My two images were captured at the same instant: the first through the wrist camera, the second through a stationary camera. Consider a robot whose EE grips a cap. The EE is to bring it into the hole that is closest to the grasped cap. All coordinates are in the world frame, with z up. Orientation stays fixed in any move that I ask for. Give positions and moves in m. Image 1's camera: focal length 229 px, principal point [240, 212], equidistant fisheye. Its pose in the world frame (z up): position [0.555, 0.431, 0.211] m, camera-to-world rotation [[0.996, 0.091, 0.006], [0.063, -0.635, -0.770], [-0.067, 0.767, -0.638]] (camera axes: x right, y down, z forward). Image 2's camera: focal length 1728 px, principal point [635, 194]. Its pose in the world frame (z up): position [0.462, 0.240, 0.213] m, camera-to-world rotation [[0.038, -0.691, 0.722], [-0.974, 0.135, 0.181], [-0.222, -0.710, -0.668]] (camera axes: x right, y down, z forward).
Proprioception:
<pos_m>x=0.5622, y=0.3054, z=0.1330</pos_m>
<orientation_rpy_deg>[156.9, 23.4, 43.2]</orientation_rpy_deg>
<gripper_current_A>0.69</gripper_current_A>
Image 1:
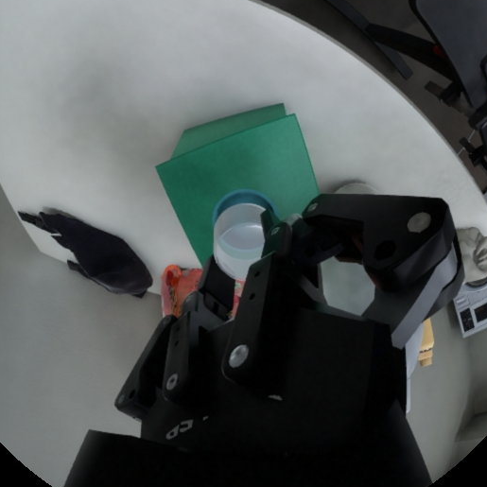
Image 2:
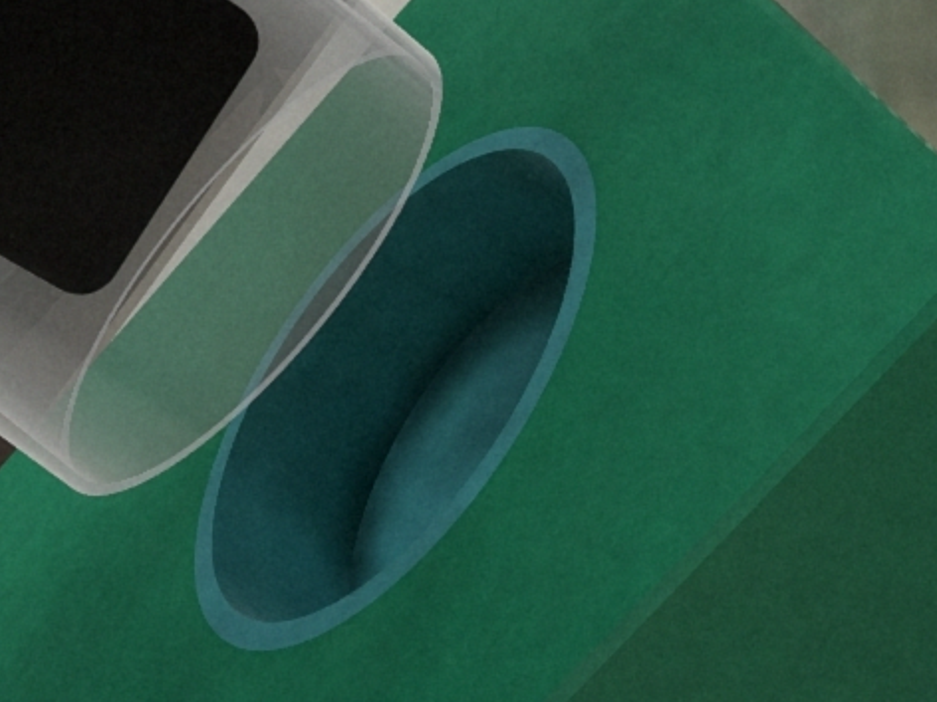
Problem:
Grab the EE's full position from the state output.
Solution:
x=0.5622, y=0.3054, z=0.1330
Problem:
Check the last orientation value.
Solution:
[156.9, 23.4, 43.2]
